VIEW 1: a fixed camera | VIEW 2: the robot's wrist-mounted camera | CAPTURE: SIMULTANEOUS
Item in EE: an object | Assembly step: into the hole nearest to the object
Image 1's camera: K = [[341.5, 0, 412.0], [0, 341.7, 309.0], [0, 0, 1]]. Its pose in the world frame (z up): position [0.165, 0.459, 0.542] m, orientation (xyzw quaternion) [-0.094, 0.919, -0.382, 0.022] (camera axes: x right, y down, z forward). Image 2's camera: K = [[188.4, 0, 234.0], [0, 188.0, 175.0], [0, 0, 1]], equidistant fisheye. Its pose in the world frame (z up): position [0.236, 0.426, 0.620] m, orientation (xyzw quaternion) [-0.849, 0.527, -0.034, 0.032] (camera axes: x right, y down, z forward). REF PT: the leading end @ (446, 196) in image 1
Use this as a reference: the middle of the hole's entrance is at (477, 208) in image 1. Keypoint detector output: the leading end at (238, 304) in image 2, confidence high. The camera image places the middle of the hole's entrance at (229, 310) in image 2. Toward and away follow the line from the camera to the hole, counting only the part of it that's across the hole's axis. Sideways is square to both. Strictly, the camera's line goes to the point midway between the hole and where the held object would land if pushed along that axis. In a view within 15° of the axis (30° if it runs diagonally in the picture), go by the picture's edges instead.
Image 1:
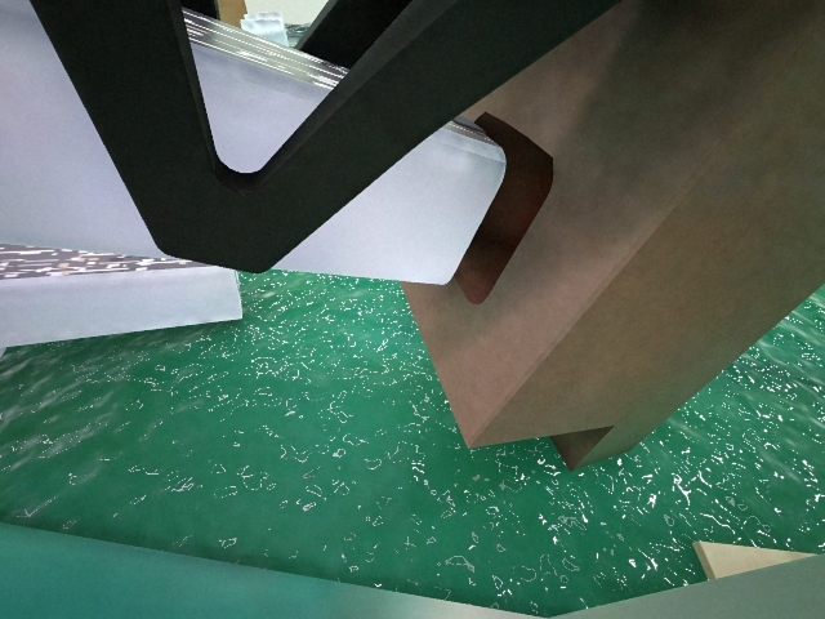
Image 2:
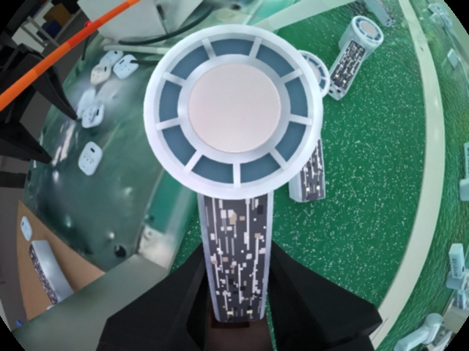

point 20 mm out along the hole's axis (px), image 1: (391, 190)
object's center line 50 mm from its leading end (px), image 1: (180, 134)
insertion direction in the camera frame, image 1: [0.91, 0.04, 0.42]
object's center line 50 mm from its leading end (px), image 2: (236, 248)
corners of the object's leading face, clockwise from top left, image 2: (216, 289), (258, 286), (265, 320), (214, 323)
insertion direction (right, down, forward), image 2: [0.01, 0.98, 0.22]
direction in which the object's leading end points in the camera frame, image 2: [0.03, 0.97, 0.24]
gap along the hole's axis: 5 mm
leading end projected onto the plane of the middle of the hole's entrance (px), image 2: (238, 308)
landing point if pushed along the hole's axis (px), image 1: (462, 200)
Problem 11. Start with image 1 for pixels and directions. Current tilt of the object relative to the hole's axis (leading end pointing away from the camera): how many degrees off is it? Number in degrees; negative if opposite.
2
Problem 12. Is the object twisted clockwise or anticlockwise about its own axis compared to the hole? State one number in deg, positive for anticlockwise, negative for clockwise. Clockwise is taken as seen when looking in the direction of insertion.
0
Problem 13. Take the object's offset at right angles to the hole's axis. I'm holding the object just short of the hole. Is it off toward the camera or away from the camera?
It's off away from the camera.
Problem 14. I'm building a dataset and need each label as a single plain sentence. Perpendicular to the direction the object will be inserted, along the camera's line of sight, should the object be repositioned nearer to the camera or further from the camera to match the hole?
It should be repositioned nearer to the camera.
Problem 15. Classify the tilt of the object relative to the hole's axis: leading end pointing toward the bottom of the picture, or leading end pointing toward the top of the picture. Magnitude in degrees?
down, 1°
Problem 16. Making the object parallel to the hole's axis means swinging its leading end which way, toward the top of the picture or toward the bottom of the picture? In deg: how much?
up, 1°
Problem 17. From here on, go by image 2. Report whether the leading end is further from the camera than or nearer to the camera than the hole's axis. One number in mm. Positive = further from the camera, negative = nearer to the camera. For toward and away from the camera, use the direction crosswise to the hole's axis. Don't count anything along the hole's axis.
2
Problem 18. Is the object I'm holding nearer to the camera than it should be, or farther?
It's farther than it should be.
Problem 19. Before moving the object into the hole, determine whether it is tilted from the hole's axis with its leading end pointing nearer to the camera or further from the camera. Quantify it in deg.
further, 2°
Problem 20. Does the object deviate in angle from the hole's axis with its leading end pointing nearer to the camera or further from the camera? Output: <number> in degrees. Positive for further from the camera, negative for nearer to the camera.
2
